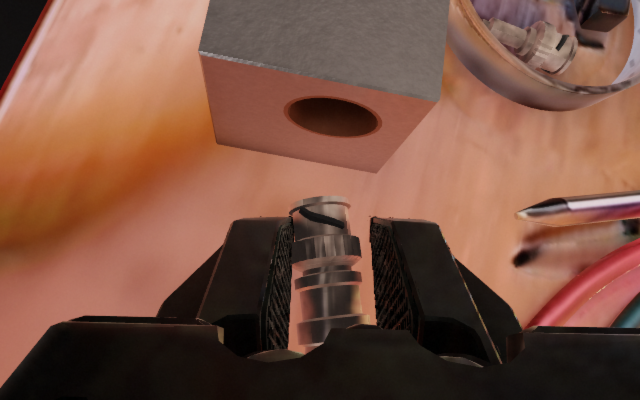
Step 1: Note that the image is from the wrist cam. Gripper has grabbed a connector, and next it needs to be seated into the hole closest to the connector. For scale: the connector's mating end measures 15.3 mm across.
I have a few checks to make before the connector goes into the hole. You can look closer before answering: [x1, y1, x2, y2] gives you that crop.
[110, 20, 490, 400]
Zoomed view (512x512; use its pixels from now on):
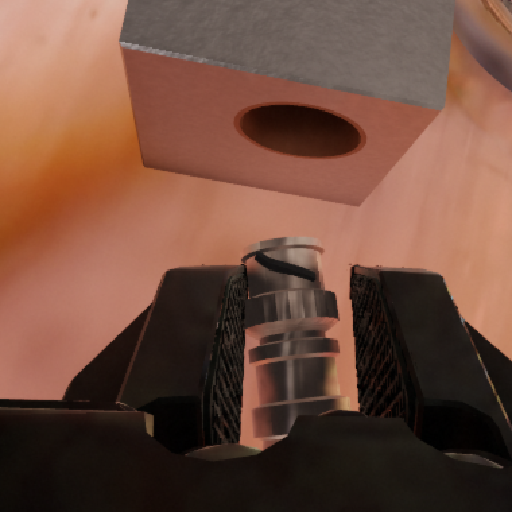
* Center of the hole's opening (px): (299, 133)
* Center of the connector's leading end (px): (281, 248)
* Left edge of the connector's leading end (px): (240, 252)
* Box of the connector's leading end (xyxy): [240, 236, 323, 259]
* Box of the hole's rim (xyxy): [239, 104, 360, 157]
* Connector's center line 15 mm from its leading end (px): (293, 344)
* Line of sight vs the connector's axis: 75°
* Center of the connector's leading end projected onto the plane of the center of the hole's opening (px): (299, 131)

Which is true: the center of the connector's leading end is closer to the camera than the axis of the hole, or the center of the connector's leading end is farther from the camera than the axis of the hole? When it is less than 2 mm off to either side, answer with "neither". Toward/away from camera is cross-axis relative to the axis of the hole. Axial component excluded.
neither

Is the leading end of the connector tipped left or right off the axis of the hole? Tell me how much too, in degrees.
15° left

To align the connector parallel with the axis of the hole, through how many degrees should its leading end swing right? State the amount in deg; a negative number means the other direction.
15

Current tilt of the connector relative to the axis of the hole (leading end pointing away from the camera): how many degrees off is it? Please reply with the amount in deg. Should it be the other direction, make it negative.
1
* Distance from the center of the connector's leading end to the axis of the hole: 0.7 mm
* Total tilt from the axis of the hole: 15°
